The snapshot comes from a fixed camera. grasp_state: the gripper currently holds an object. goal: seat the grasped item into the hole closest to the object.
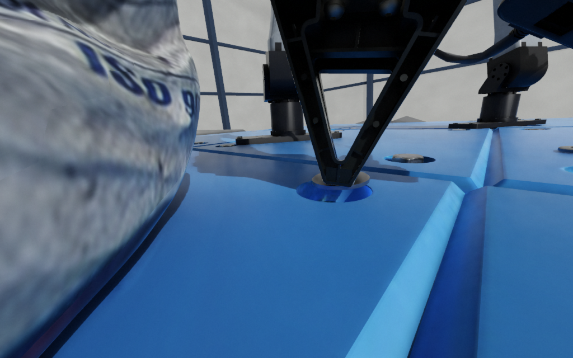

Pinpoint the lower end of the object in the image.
x=340, y=181

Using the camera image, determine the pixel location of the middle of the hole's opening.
x=333, y=188

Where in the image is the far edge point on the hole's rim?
x=333, y=179

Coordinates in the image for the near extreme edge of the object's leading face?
x=340, y=190

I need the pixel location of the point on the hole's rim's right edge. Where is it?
x=372, y=189

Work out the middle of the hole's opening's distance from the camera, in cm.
12.2 cm

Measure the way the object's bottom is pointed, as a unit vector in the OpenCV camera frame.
[0.11, 0.96, 0.26]

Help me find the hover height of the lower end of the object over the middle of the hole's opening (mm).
4.2

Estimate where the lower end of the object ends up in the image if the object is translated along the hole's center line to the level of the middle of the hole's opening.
x=339, y=188

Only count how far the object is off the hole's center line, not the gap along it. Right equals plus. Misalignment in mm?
3.7 mm

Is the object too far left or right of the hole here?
right

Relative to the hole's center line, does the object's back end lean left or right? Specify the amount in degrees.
3 degrees left

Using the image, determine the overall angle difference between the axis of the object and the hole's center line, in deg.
3
